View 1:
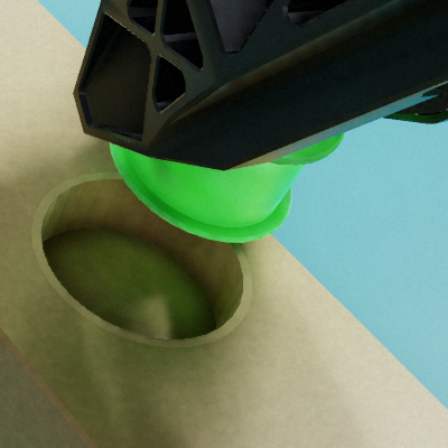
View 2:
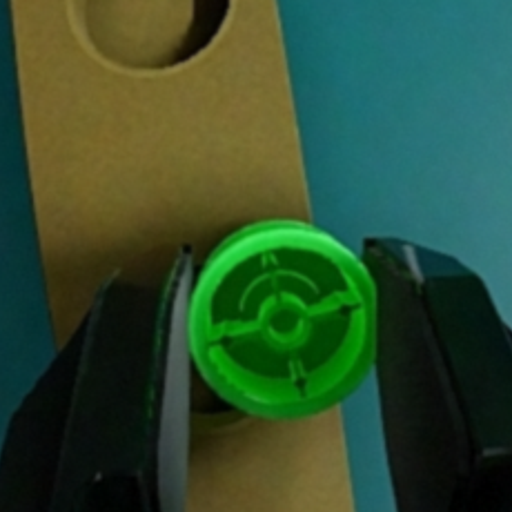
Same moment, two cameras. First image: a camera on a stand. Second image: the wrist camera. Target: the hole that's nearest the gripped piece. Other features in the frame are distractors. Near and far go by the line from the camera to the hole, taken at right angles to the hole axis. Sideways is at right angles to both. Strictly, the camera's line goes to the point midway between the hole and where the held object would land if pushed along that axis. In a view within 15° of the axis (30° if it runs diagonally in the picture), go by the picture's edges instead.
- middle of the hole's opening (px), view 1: [143, 254]
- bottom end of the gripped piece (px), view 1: [200, 166]
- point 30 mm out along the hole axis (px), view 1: [230, 76]
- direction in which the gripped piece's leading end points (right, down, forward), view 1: [-0.36, 0.69, 0.64]
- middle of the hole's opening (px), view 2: [203, 348]
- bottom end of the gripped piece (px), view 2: [279, 304]
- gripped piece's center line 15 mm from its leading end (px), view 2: [285, 325]
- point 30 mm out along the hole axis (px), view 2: [186, 388]
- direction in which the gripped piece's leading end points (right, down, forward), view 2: [-0.02, -0.06, 1.00]
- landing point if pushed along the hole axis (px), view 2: [278, 301]
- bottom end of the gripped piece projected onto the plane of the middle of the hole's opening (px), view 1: [185, 195]
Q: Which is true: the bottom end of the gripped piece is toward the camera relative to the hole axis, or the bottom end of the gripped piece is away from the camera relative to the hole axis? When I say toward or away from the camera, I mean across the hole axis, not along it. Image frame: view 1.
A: away
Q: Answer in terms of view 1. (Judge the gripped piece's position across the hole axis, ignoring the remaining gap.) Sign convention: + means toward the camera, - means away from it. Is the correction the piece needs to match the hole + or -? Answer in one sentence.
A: The correction is +.
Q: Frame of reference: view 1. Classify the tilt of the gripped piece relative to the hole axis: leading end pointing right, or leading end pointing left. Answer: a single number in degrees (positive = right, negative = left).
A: -4
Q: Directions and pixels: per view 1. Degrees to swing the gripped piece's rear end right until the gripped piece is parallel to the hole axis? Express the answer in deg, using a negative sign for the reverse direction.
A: -4
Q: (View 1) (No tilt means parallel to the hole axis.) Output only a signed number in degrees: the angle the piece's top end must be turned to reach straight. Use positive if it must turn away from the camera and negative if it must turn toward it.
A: 2
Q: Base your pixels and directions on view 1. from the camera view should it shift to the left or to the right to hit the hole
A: to the left
